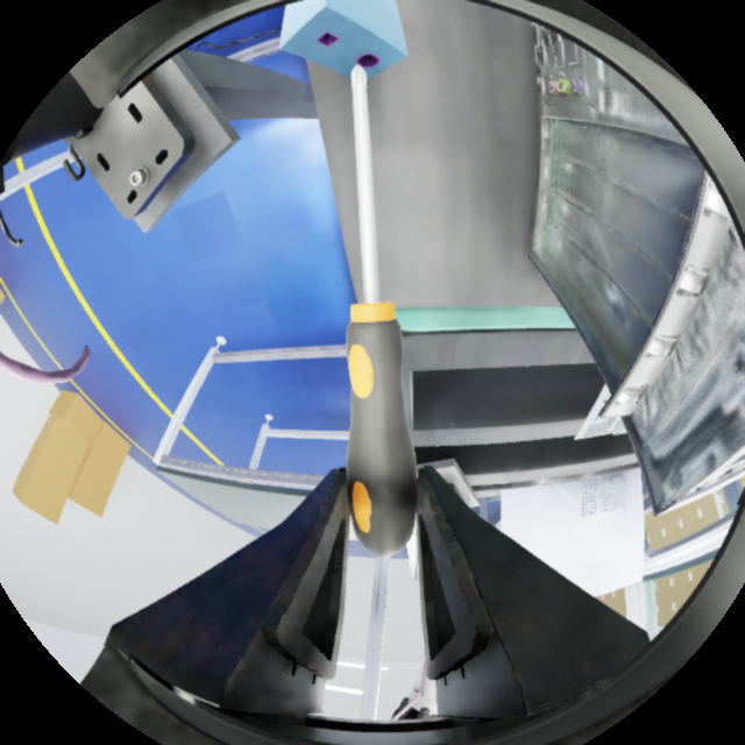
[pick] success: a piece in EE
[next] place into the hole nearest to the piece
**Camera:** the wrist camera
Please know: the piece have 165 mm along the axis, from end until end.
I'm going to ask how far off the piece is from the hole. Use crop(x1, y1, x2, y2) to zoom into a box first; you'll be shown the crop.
crop(310, 20, 430, 140)
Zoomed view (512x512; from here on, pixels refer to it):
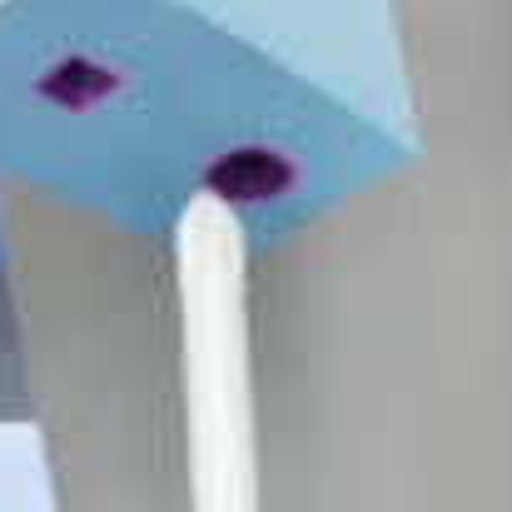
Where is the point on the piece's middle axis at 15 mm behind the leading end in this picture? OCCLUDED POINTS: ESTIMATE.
[214, 329]
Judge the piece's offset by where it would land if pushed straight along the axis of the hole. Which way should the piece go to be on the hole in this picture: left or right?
right
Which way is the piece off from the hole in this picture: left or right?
left
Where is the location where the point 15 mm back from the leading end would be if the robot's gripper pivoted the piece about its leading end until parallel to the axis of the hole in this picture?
[216, 327]
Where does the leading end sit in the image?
[206, 197]
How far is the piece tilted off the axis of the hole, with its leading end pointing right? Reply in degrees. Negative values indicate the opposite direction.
0
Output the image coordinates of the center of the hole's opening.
[249, 175]
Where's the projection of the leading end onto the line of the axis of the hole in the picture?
[251, 192]
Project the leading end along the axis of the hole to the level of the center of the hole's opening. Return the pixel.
[205, 181]
